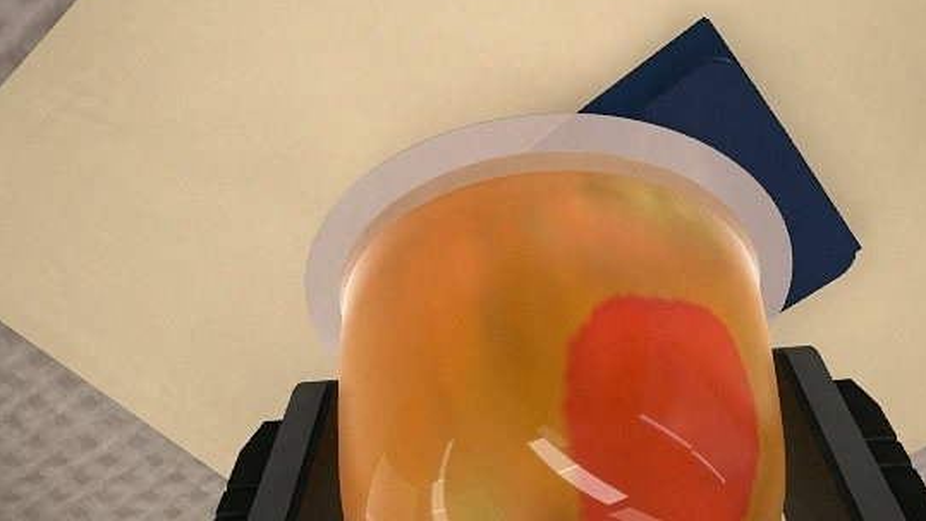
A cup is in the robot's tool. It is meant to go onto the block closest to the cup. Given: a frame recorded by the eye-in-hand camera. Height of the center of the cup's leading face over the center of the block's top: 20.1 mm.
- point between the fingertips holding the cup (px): x=557, y=393
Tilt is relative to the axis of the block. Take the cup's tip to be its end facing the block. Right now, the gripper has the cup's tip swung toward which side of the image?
Right
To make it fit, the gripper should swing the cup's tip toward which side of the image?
Left
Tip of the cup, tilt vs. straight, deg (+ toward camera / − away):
17°
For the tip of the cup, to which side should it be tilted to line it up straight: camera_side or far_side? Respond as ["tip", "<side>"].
["tip", "far_side"]
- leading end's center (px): x=548, y=318
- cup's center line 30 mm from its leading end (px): x=559, y=477
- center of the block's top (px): x=686, y=241
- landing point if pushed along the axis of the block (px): x=545, y=264
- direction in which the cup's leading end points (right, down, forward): [-0.05, -0.68, 0.73]
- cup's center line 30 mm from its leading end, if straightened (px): x=554, y=439
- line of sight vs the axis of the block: 31 degrees
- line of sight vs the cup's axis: 53 degrees
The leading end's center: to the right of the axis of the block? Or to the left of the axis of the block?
left
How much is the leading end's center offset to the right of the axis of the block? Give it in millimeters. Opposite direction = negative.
-30.8
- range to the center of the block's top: 13.4 cm
